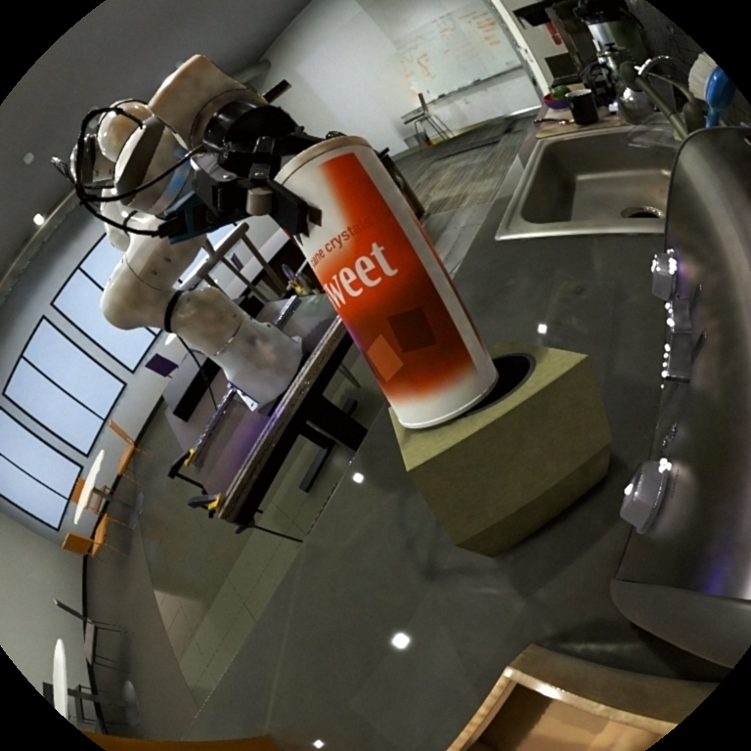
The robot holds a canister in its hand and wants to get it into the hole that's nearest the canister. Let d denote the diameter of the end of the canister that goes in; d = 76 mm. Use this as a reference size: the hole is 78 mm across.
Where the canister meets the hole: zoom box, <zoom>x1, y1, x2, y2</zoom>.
<zoom>270, 150, 680, 560</zoom>
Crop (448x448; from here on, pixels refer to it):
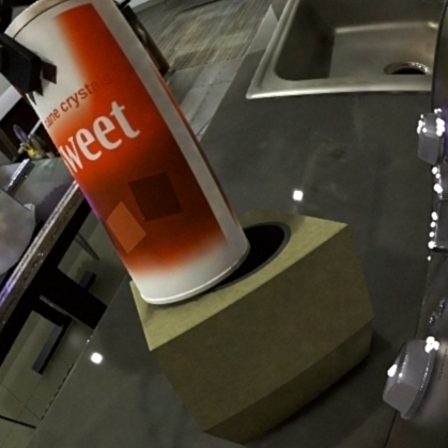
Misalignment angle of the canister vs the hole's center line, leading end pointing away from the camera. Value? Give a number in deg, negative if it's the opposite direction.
+1
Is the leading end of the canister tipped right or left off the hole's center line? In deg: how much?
Left, 1 deg
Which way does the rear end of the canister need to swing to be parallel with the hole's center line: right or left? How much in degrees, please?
Left, 1 deg
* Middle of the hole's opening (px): (228, 255)
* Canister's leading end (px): (195, 268)
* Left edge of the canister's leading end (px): (142, 294)
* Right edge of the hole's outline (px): (280, 227)
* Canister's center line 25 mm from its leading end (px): (177, 234)
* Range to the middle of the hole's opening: 22.5 cm
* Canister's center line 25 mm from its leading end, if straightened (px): (176, 235)
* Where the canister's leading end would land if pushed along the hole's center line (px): (197, 272)
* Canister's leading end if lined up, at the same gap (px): (226, 251)
